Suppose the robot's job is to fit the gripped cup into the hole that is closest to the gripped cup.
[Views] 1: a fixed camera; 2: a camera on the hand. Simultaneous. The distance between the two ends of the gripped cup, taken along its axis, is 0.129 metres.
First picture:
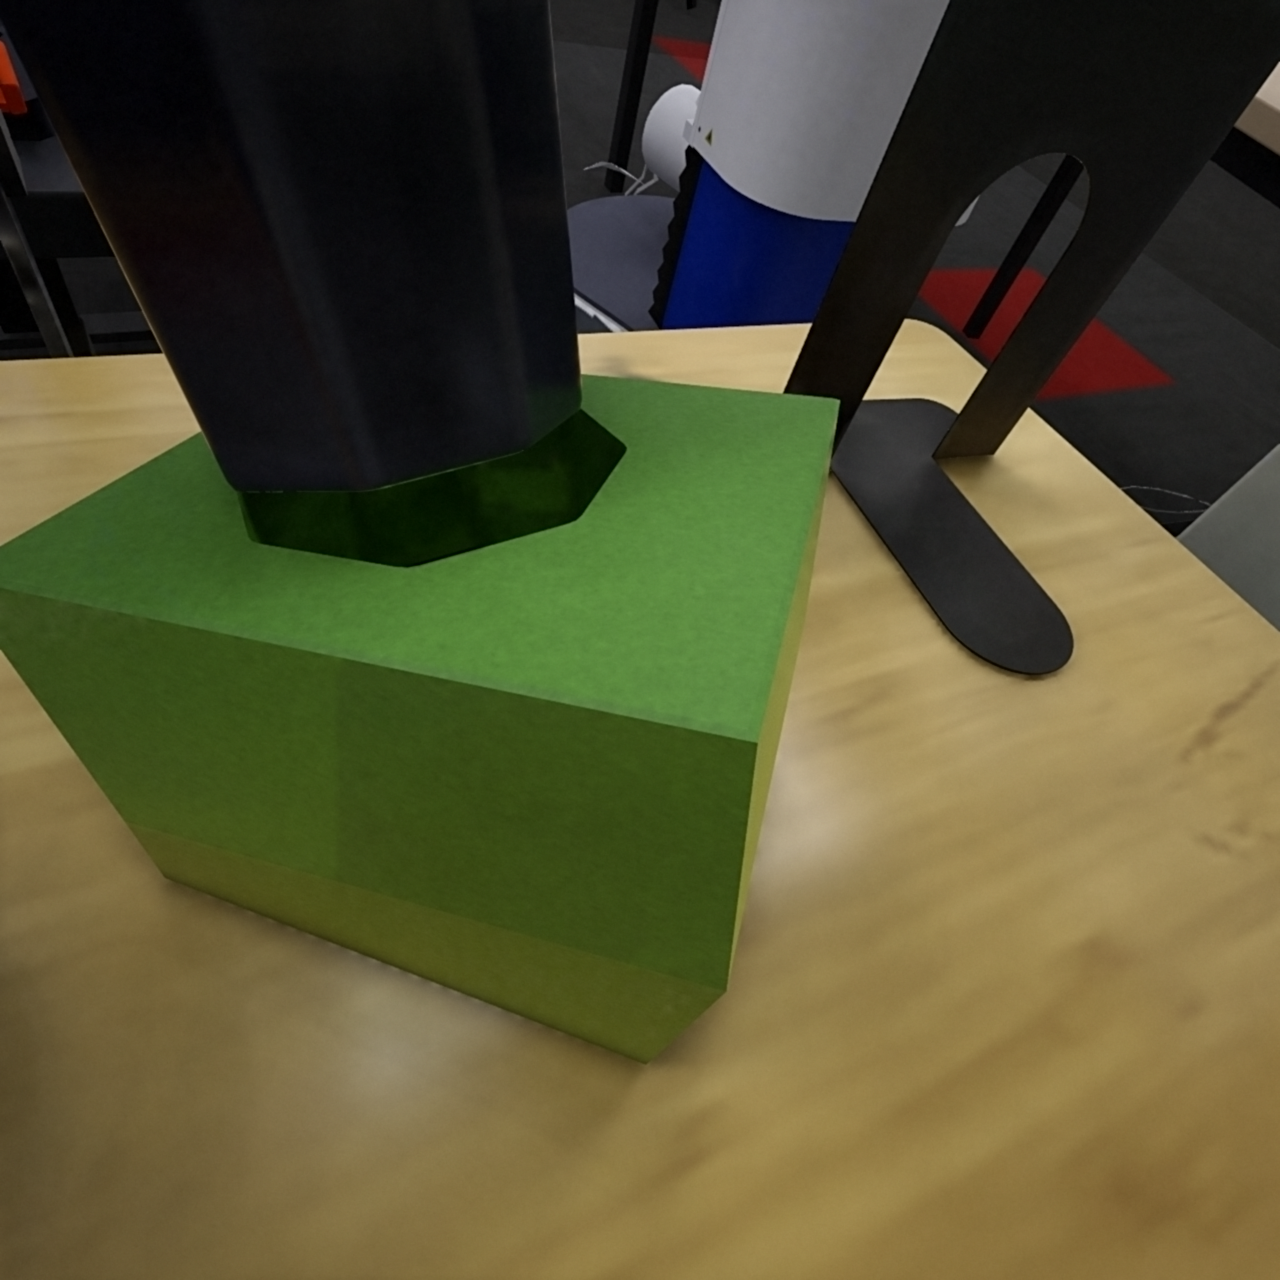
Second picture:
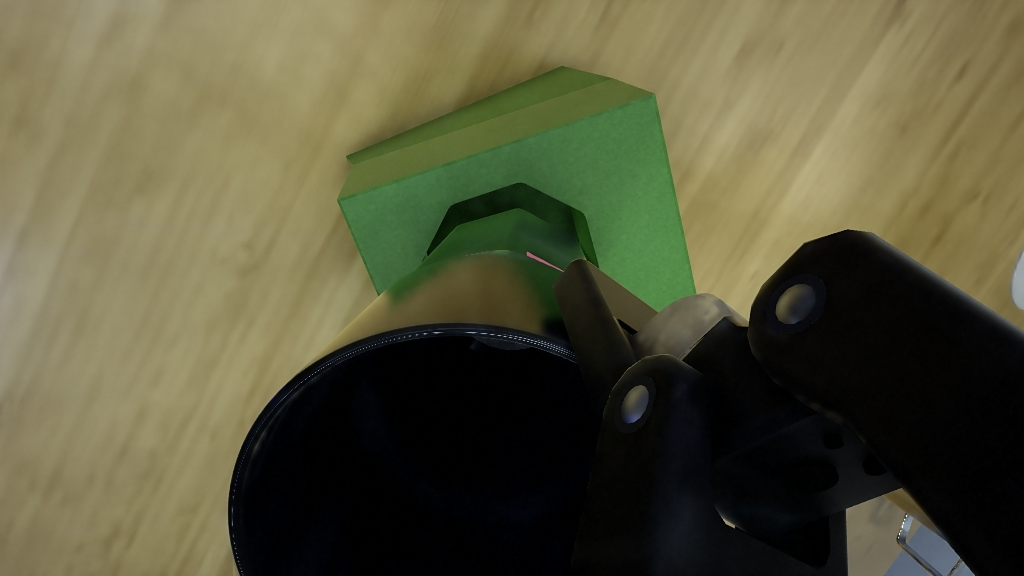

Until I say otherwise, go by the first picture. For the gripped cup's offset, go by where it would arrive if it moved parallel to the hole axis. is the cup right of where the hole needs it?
no
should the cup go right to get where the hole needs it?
yes
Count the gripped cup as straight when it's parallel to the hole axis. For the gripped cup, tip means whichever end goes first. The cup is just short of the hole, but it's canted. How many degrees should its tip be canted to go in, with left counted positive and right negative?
+3°
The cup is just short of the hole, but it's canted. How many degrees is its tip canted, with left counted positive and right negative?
-3°
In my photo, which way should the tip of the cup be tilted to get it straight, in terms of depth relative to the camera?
Away from the camera
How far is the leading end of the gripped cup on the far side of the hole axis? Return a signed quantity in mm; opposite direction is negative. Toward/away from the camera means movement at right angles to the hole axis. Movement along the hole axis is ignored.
-1.5
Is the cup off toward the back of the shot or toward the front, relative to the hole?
Toward the front
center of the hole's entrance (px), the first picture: x=433, y=459
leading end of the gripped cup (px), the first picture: x=407, y=435
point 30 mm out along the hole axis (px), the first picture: x=393, y=258
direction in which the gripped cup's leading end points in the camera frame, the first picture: [0.12, 0.85, 0.51]
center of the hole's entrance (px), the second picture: x=512, y=272
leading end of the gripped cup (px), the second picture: x=511, y=287
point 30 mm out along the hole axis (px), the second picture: x=523, y=308
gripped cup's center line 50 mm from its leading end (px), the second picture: x=501, y=347
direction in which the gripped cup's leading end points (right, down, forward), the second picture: [0.05, -0.32, 0.94]
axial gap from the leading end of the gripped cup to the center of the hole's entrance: 5.2 mm
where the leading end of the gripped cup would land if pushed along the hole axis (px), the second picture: x=509, y=281
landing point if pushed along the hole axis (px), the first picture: x=414, y=466
